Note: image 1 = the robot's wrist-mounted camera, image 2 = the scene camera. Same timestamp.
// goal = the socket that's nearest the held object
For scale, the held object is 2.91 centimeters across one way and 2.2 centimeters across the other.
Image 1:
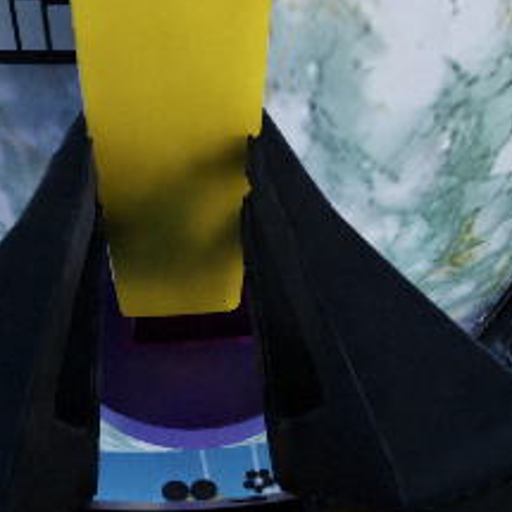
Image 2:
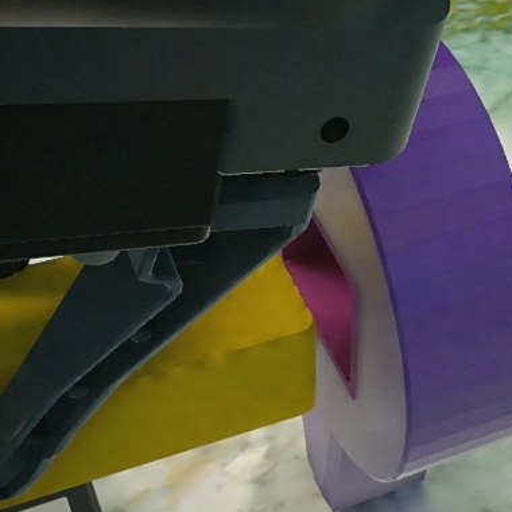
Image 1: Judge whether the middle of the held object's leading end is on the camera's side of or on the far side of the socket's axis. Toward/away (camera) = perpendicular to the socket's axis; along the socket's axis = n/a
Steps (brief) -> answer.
Image 1: leading end at (177, 282), socket at (192, 301)
Image 2: leading end at (288, 309), socket at (313, 273)
Let g be the gap along the axis, d the offset away from image 1's camera, and s the offset to the right in image 1
s ≈ -3.7 mm
In image 1 it looks 5.5 mm out along the axis: 0.49 g + 0.87 d + 0.02 s = 5.5
In image 2 it looks 5.9 mm out along the axis: 0.97 g + 0.19 d + 0.16 s = 5.9
Solving: g = 6.1 mm, d = 3.0 mm
Final answer: Far side

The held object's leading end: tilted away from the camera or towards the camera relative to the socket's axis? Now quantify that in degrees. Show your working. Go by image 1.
If it were straight, the held object would be seen about 32° from end-on
It's seen about 31° from end-on
Its tail end leans 32 - 31 = 1° towards the camera, so its leading end points away from the camera
Final answer: Away, 1°

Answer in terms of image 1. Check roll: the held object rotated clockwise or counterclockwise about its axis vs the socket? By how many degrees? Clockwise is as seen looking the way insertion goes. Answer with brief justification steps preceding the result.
Across its leading end, its midline runs from (121, 284) to (232, 277)
Matched to the socket, that would run from (121, 283) to (232, 277)
So it's rolled about 1° counterclockwise
Final answer: Counterclockwise, 1°

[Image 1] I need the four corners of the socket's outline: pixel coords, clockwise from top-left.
(130, 267), (246, 260), (260, 334), (131, 343)

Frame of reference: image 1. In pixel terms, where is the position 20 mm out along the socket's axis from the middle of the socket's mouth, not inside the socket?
(192, 262)

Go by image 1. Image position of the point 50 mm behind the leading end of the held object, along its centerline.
(173, 156)

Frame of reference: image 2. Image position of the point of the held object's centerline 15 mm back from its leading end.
(202, 333)

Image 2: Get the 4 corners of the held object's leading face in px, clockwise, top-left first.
(256, 206), (320, 325), (320, 412), (261, 297)

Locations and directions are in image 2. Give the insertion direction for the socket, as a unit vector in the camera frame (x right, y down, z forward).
[0.90, -0.31, 0.31]

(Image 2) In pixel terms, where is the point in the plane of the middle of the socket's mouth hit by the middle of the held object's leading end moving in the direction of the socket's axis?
(322, 300)

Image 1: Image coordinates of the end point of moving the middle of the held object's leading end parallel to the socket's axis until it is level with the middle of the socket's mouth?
(177, 293)
